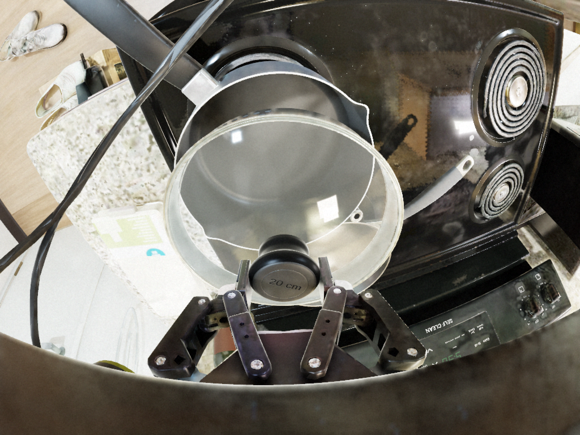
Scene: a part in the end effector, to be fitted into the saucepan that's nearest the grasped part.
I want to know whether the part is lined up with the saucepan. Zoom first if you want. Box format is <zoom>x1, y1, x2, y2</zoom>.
<zoom>110, 0, 460, 350</zoom>
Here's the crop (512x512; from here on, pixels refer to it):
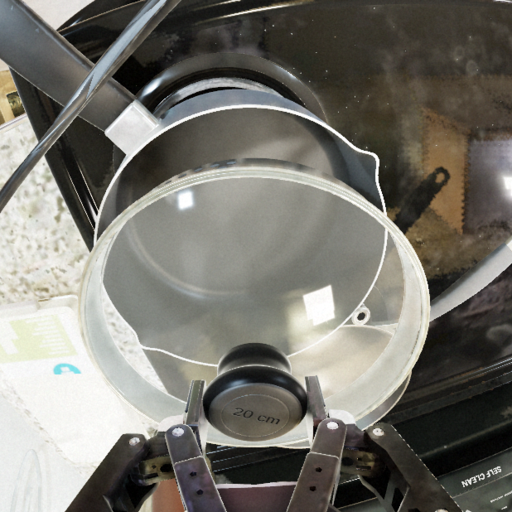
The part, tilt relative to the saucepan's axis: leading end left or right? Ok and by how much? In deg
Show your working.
Leading end at (253, 313)
50 mm back along its center line: (254, 369)
If it were straight, that would be at (266, 372)
The difference has a component of 11.1 px left
At about 1.88 px/mm, that's 11.1 / 1.88 = 5.9 mm
Its back end leans asin(5.9 / 50) = 7° that way, so its leading end points right
Answer: Right, 7°
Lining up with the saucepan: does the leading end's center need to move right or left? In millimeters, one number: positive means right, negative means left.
3.7
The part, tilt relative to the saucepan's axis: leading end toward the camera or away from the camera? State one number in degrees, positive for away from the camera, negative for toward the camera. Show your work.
Leading end at (253, 313)
50 mm back along its center line: (254, 369)
If it were straight, that would be at (266, 372)
The difference has a component of 4.1 px toward the camera
At about 1.26 px/mm, that's 4.1 / 1.26 = 3.3 mm
Its back end leans asin(3.3 / 50) = 4° that way, so its leading end points away from the camera
Answer: 4
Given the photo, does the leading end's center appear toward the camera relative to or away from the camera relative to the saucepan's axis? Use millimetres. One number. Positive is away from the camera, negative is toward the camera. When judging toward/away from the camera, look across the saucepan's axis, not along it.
16.9
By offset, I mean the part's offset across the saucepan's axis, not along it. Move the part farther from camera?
No
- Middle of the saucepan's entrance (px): (246, 259)
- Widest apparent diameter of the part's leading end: 306 px
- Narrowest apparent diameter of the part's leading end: 255 px
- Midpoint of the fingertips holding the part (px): (254, 390)
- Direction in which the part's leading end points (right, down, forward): [-0.03, -0.60, 0.80]
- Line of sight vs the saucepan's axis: 32°
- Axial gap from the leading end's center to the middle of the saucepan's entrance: 37.2 mm
